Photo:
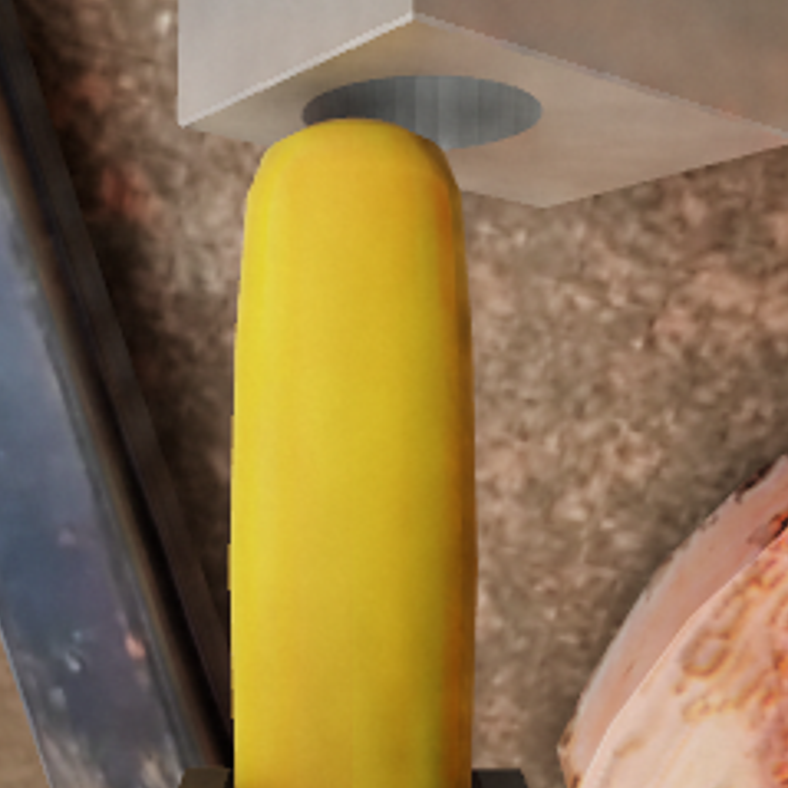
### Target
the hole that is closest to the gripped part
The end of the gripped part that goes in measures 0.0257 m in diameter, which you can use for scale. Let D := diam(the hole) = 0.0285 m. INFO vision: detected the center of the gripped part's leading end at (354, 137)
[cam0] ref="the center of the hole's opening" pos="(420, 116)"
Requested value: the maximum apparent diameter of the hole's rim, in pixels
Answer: 241 px

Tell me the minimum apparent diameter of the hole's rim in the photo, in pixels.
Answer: 76 px

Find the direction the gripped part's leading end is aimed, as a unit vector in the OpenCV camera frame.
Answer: [0.01, -0.99, 0.11]

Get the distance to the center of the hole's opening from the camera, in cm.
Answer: 16.5 cm

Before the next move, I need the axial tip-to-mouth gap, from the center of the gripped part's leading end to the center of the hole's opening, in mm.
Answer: 3.5 mm

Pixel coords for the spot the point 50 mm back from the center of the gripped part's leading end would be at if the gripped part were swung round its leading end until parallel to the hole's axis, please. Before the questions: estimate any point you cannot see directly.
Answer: (350, 566)

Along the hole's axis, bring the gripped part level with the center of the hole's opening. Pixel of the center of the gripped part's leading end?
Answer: (354, 108)

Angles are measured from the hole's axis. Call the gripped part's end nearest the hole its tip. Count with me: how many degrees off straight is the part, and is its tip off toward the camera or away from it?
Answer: 4 degrees, away from the camera.

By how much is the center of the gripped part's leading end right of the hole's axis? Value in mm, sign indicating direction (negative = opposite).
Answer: -7.8

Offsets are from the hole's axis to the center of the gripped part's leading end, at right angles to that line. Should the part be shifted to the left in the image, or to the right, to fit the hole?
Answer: It should be shifted to the right.

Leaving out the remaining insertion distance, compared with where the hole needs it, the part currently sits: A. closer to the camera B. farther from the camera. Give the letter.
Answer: A

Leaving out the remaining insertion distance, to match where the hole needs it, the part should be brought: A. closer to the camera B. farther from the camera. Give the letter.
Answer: B

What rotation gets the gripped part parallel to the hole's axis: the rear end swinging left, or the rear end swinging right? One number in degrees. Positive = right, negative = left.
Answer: 0
